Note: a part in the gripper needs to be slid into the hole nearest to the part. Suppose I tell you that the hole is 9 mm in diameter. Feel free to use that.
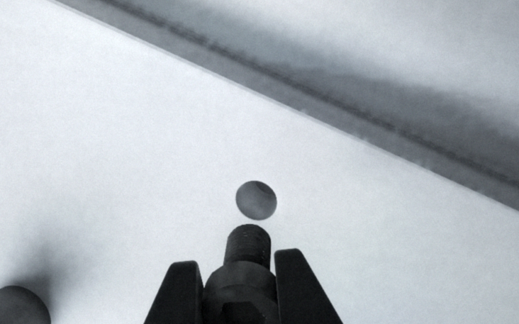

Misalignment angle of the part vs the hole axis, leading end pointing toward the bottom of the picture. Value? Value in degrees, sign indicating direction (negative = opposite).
3
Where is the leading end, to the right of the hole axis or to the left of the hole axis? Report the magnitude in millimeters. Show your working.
Leading end at [249, 242], hole at [256, 200]
Gap along the axis ≈ 22.4 mm
Pushed straight in, it lands at [277, 195]
Its miss has a component of 21.6 px to the right
Scale that way ≈ 4.59 px/mm
Offset = 21.6 / 4.59 = 4.7 mm
=> Right, 4.7 mm
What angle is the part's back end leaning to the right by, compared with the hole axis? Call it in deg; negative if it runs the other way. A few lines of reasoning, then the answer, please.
Leading end at [249, 242]
20 mm back along its center line: [243, 295]
If it were straight, that would be at [215, 298]
The difference has a component of 27.1 px to the right
At about 6.02 px/mm, that's 27.1 / 6.02 = 4.5 mm
Its back end leans asin(4.5 / 20) = 13° that way, so its leading end points to the left
=> 13
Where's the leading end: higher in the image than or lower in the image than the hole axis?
Higher
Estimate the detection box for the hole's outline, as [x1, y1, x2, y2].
[236, 181, 276, 219]
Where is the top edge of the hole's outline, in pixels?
[256, 181]
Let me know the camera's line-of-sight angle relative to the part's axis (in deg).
25°
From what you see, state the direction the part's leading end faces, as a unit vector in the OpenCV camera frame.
[0.06, -0.27, 0.96]
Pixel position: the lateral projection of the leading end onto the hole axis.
[224, 248]
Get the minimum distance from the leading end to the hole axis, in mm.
5.1 mm
